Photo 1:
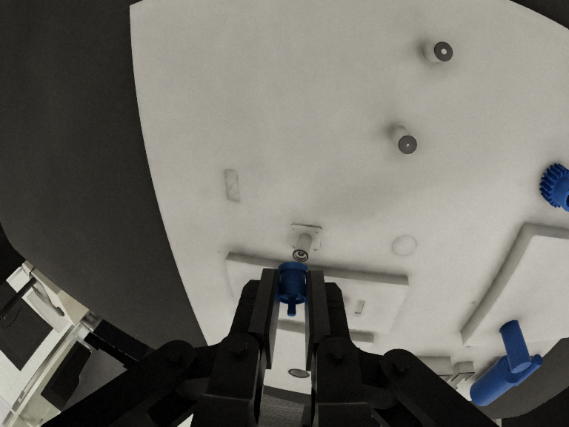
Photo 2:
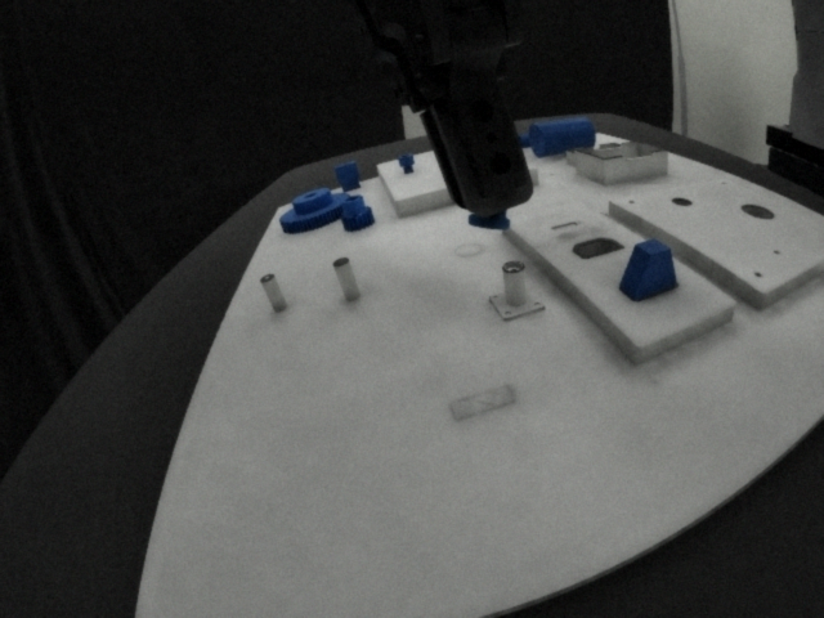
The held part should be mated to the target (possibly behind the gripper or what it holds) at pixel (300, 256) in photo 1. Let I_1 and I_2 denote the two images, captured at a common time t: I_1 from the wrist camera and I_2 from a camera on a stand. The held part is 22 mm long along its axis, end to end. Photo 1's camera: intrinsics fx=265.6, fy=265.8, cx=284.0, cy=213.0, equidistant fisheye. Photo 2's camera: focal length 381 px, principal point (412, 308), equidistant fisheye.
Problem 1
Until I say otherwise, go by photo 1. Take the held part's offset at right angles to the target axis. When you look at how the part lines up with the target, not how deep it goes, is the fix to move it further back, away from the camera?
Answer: Yes

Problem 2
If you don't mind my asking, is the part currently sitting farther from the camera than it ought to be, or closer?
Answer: closer

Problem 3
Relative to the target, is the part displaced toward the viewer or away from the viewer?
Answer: Toward the viewer

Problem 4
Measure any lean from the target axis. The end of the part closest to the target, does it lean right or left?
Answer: It leans left.

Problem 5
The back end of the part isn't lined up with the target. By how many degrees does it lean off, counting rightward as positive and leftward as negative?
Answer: +13°

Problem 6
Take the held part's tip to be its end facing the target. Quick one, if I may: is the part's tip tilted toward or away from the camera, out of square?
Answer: Toward
